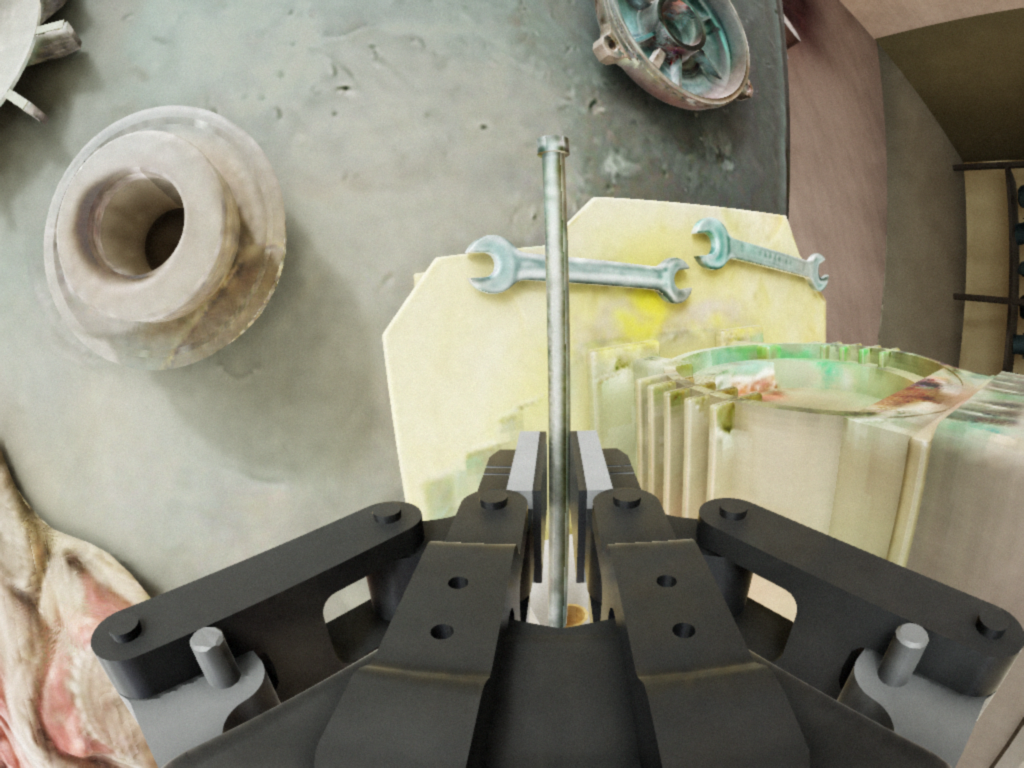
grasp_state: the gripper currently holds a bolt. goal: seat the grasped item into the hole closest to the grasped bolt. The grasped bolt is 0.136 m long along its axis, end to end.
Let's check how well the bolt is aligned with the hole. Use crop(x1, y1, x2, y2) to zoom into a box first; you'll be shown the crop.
crop(480, 570, 640, 730)
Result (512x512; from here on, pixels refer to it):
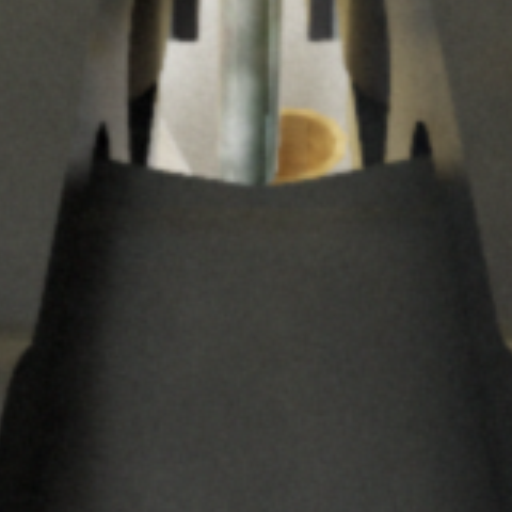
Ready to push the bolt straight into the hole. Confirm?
No. Tilt the bolt's back end 3° to the left and 2° nearer to the camera, pivoting on its leading end. Move the bolt 3.6 mm to the right and 5.8 mm further from the camera. Then push it straight in.
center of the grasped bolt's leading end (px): x=247, y=171
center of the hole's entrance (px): x=283, y=145
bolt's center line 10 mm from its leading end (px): x=249, y=86
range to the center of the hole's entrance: 16.3 cm
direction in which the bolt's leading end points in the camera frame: [0.02, 0.99, 0.16]
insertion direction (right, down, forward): [0.09, 0.98, 0.20]
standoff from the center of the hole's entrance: 1.7 mm
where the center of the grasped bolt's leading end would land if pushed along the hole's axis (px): x=248, y=184
